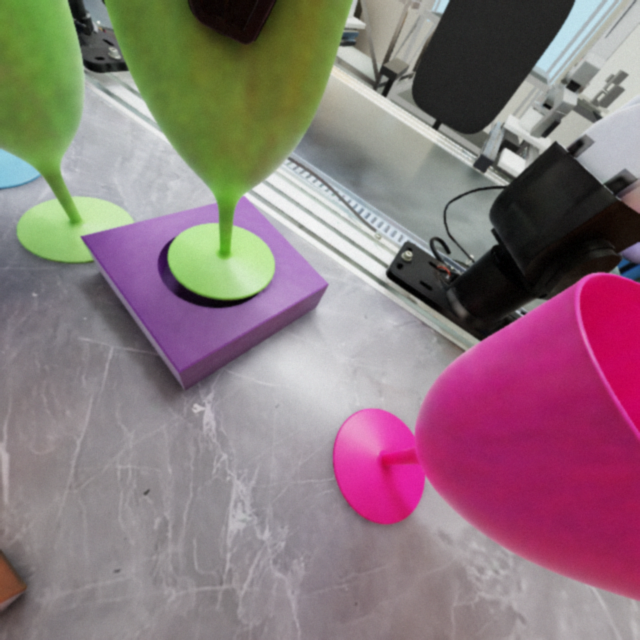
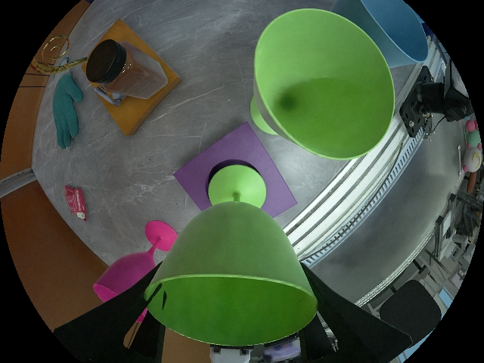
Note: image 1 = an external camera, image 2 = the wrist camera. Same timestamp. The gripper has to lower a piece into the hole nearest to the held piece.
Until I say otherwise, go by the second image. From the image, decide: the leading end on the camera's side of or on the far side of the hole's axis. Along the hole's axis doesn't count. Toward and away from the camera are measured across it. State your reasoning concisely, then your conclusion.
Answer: The second image: leading end at (237, 193), hole at (234, 188)
The first image: leading end at (224, 259), hole at (216, 264)
Let g be the gap along the axis, d the offset away from the second image's camera, and s the offset to the right in the second image
s ≈ 4.6 mm
In the second image it looks 5.4 mm out along the axis: 0.35 g + 0.93 d - 0.03 s = 5.4
In the first image it looks 4.2 mm out along the axis: 0.66 g - 0.12 d + 0.74 s = 4.2
Solving: g = 2.1 mm, d = 5.1 mm
So: Far side
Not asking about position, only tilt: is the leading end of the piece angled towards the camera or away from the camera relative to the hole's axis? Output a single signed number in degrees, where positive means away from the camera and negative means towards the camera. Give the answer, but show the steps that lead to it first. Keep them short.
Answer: Leading end at (237, 193)
50 mm back along its center line: (236, 211)
If it were straight, that would be at (235, 211)
The difference has a component of 0.1 px away from the camera
At about 0.86 px/mm, that's 0.1 / 0.86 = 0.1 mm
Its tail end leans asin(0.1 / 50) = 0° that way
So: 0
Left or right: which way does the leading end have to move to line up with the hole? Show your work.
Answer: Leading end at (237, 193), hole at (234, 188)
Gap along the axis ≈ 2.2 mm
Pushed straight in, it lands at (237, 192)
Its miss has a component of 3.5 px right
Scale that way ≈ 0.77 px/mm
Offset = 3.5 / 0.77 = 4.5 mm
So: Left
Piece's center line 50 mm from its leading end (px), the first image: (226, 201)
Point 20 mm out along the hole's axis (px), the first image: (216, 245)
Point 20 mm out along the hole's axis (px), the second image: (233, 194)
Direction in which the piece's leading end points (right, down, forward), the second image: [0.00, -0.32, 0.95]
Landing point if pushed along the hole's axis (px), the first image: (224, 261)
